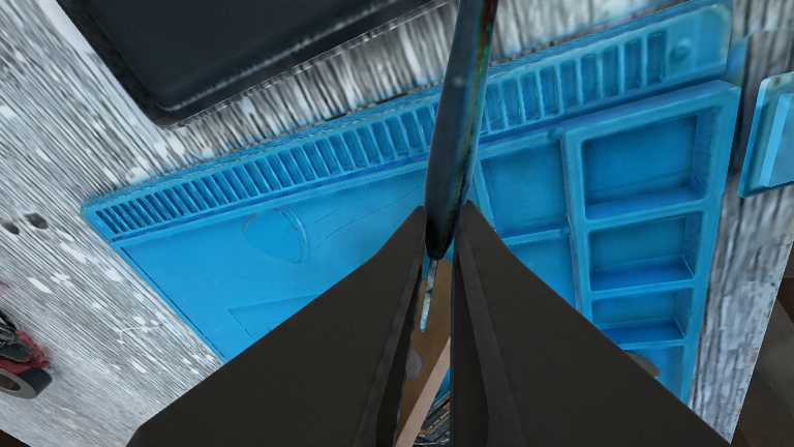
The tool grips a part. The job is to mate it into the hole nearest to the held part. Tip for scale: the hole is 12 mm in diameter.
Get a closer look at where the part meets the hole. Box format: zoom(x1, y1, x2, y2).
zoom(340, 270, 510, 440)
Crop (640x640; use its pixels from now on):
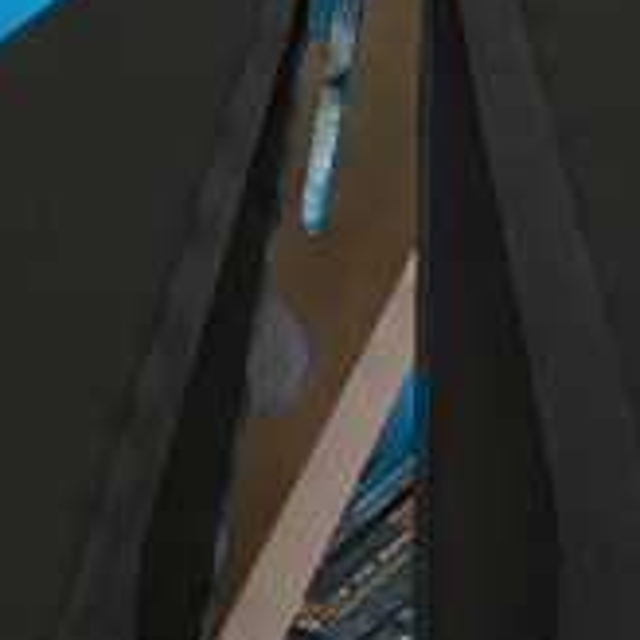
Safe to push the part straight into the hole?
No. Shift the part 4.0 mm to the left and 2.9 mm nearer to the camera. Then slide it straight in.
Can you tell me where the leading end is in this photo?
(309, 231)
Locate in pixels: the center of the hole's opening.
(244, 348)
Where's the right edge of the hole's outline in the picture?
(306, 362)
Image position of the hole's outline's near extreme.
(233, 406)
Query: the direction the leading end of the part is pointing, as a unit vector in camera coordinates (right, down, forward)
[-0.07, 0.83, 0.55]
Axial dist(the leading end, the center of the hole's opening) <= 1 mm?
no
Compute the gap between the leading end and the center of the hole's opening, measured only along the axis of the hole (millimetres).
15.5
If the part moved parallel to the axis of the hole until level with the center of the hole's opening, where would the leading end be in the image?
(289, 331)
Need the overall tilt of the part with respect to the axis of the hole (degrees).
1
